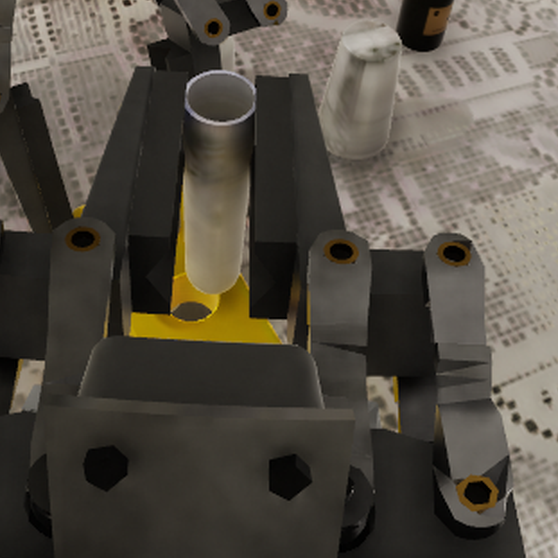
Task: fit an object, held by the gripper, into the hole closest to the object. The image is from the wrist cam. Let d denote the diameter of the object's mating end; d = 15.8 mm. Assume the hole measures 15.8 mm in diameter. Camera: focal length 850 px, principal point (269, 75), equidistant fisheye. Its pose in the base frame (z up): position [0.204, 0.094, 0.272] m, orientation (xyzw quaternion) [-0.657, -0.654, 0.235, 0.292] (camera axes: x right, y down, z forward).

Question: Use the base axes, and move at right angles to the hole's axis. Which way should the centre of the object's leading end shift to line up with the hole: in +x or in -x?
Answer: +x
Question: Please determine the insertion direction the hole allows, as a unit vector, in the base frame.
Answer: [0.00, 0.00, -1.00]
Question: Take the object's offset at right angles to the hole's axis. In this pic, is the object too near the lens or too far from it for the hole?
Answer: Too far
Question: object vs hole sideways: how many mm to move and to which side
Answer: 6.2 mm, left
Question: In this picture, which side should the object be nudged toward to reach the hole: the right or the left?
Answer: It should be nudged toward the left.
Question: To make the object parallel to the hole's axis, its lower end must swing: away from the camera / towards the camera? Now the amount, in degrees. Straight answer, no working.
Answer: Away, 1°
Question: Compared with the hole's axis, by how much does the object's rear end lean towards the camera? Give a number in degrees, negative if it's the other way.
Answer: -1
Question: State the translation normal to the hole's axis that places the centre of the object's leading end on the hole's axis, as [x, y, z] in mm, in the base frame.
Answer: [3.1, -6.2, 0.0]
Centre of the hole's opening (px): (190, 297)
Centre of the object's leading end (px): (212, 277)
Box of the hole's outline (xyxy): [163, 274, 217, 320]
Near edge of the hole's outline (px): (190, 321)
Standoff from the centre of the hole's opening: 6.3 mm
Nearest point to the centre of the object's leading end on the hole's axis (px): (190, 286)
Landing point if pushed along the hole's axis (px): (212, 288)
